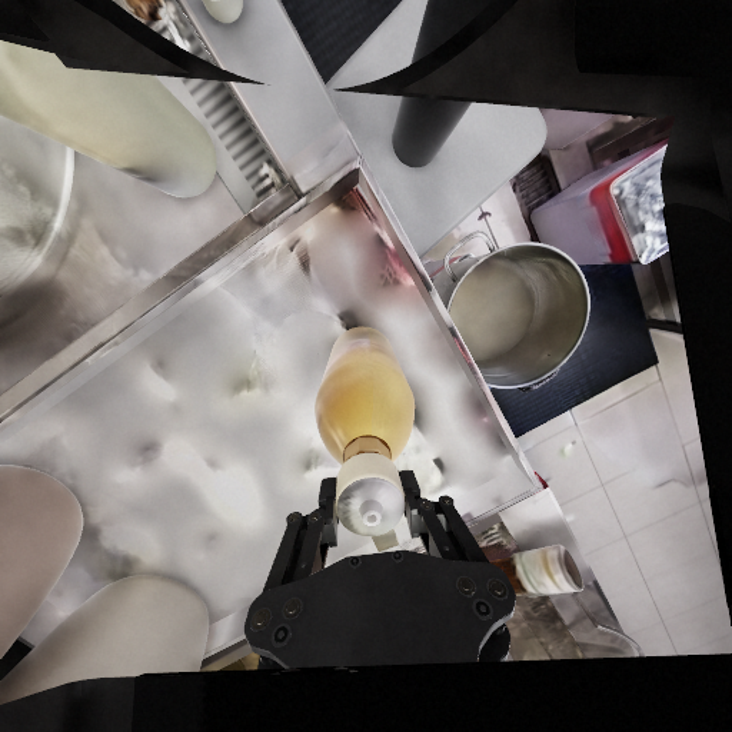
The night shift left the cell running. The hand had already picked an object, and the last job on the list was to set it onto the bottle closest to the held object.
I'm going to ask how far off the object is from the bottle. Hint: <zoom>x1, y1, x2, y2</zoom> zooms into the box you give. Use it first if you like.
<zoom>300, 360, 450, 510</zoom>
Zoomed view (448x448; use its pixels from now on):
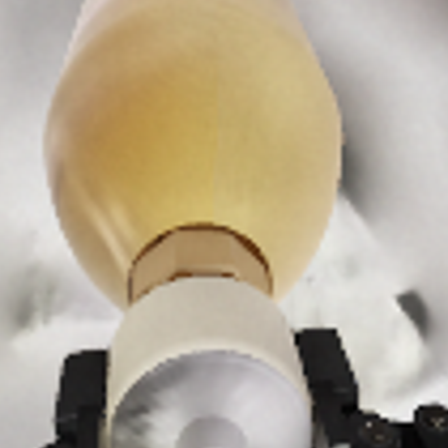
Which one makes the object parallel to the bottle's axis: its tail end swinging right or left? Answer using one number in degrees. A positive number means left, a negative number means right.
0.5
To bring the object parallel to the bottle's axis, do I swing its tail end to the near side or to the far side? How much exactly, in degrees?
5.0 degrees to the far side
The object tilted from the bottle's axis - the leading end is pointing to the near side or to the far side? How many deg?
5.0 degrees to the far side
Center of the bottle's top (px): (201, 325)
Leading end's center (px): (203, 357)
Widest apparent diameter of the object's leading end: 187 px
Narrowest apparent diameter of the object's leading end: 166 px
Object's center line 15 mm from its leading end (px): (207, 407)
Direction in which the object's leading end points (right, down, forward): [-0.04, -0.21, 0.98]
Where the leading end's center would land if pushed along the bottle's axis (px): (200, 317)
